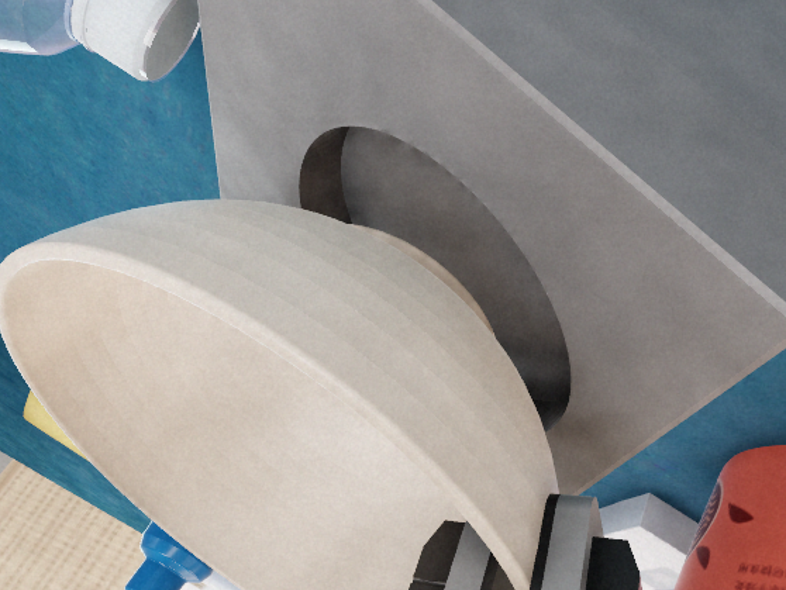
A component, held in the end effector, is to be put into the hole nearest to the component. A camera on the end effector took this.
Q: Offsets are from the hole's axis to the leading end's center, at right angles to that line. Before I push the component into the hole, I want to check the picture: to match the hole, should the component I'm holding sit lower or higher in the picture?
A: higher
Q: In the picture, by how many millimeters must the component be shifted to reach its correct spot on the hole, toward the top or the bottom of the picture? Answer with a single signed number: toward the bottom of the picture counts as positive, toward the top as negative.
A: -1.0 mm
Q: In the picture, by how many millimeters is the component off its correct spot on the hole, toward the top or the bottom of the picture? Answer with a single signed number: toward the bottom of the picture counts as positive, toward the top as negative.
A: +1.0 mm
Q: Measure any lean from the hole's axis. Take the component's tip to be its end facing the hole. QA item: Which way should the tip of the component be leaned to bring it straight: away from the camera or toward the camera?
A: The tip should be leaned 12° toward the camera.
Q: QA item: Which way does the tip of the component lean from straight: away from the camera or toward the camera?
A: The tip leans 12° away from the camera.
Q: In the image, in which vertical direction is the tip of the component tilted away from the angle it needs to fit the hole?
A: Up
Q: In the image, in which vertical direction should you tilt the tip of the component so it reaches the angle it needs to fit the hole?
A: Down
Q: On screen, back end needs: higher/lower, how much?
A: Higher, 11°
